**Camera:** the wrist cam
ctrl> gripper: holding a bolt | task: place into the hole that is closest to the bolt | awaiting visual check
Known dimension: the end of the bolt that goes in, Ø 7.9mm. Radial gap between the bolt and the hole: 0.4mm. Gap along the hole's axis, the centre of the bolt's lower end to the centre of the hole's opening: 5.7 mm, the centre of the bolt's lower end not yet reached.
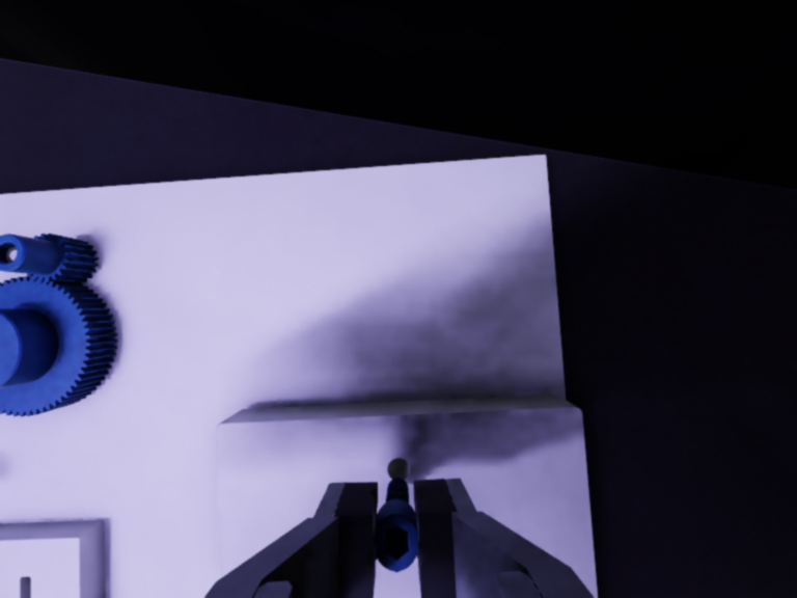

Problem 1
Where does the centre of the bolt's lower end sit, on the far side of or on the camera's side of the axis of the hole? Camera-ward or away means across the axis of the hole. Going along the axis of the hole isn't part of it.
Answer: Far side

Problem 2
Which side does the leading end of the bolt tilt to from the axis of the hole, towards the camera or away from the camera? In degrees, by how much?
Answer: 14° away

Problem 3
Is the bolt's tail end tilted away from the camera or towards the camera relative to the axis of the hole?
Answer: Towards

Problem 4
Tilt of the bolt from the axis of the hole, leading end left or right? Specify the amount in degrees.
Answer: 0°

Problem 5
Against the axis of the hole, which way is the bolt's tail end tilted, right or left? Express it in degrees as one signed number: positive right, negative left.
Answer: 0

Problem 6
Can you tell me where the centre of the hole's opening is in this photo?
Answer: (398, 469)

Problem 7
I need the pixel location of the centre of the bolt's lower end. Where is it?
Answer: (397, 489)

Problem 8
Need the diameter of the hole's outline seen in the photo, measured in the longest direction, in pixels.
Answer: 23

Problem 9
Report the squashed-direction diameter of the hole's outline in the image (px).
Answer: 22

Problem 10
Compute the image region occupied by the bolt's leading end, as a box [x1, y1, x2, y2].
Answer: [387, 476, 408, 501]

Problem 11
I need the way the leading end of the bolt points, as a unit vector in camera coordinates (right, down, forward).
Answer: [0.01, 0.28, 0.96]

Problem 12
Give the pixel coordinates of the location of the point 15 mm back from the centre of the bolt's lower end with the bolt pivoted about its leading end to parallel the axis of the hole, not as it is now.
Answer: (396, 526)
